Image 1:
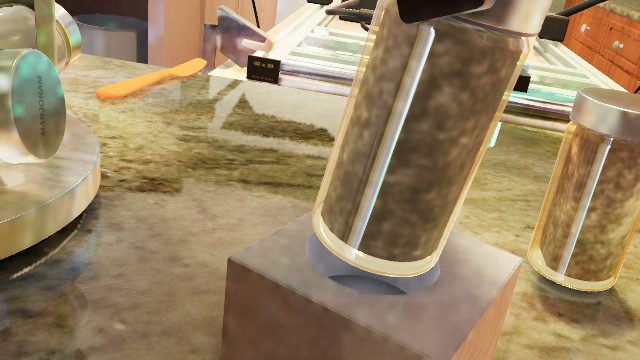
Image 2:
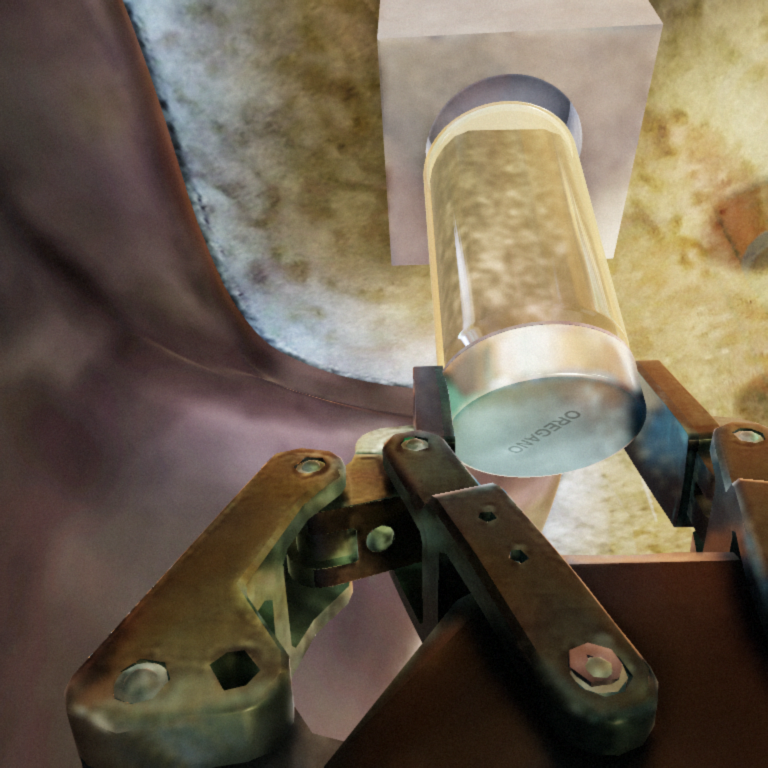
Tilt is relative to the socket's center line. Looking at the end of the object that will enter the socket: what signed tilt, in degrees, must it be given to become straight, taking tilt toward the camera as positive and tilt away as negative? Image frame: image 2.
-9°
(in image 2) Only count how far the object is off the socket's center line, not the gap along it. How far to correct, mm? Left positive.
-2.0 mm
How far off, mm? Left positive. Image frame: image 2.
2.0 mm
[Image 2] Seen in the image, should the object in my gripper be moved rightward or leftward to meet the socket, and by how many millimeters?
Rightward, 2.0 mm
